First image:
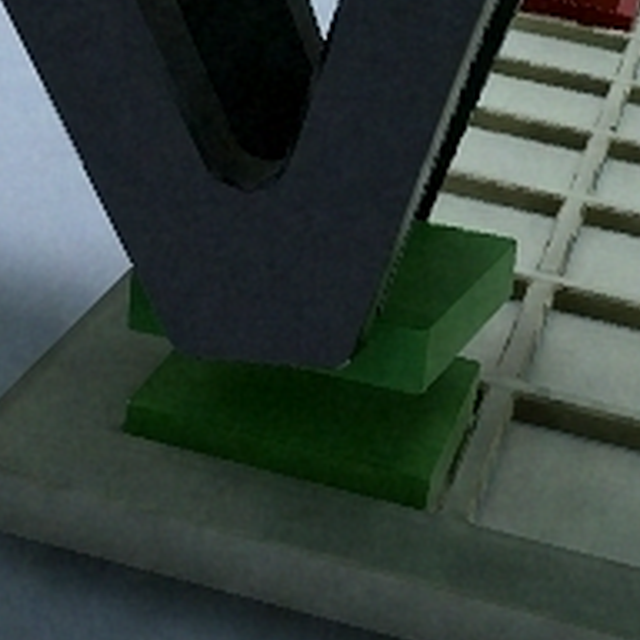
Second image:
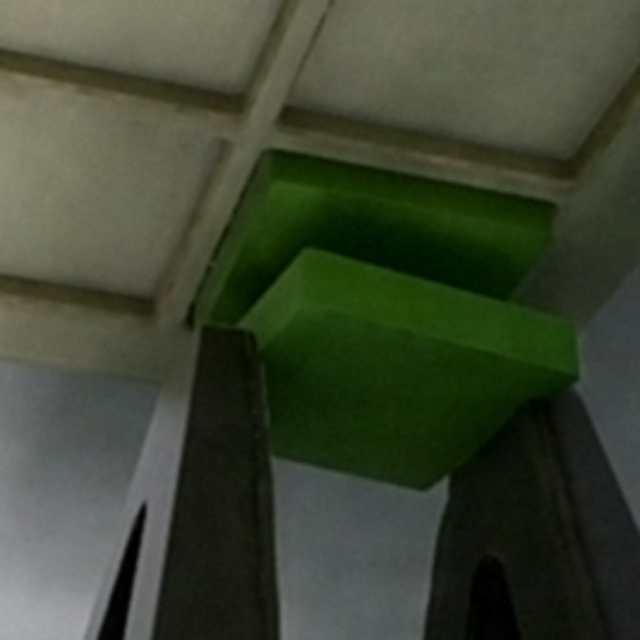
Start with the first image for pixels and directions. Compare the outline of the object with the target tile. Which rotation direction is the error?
Clockwise

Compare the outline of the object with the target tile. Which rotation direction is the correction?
Counterclockwise

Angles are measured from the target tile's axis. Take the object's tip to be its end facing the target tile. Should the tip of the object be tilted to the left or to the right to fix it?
The tip should be tilted to the left.

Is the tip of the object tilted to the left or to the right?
The tip is tilted to the right.

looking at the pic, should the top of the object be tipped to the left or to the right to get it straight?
right
